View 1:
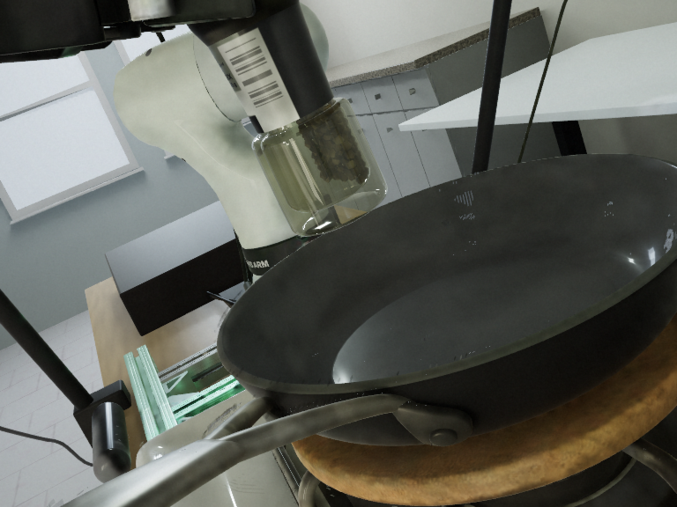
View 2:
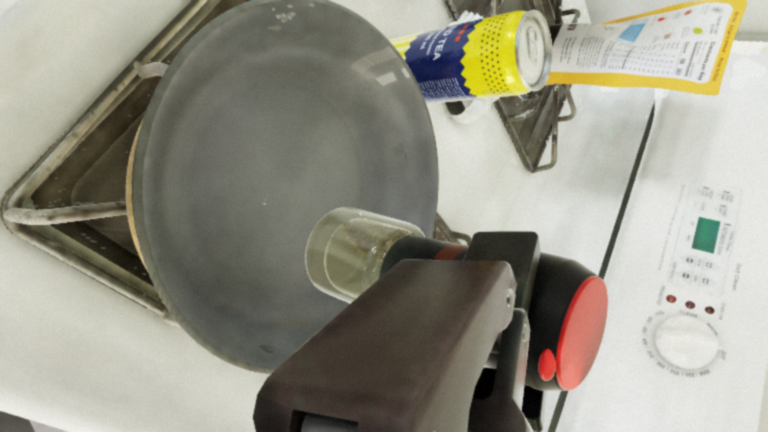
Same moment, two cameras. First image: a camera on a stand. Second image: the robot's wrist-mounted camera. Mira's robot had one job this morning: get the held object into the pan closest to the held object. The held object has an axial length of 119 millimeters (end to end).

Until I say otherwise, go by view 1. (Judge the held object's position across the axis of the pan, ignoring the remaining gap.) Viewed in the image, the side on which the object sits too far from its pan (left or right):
Left
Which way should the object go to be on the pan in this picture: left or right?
right
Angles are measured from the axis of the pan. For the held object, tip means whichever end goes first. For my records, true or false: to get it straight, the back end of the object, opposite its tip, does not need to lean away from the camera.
False
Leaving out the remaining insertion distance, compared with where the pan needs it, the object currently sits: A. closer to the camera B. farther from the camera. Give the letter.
A
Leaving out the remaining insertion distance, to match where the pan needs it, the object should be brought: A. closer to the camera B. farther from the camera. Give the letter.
B
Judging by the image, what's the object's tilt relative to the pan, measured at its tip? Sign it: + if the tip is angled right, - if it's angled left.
3°
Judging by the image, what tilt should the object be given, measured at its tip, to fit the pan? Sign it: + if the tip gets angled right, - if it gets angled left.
-3°
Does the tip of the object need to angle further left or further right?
Further left
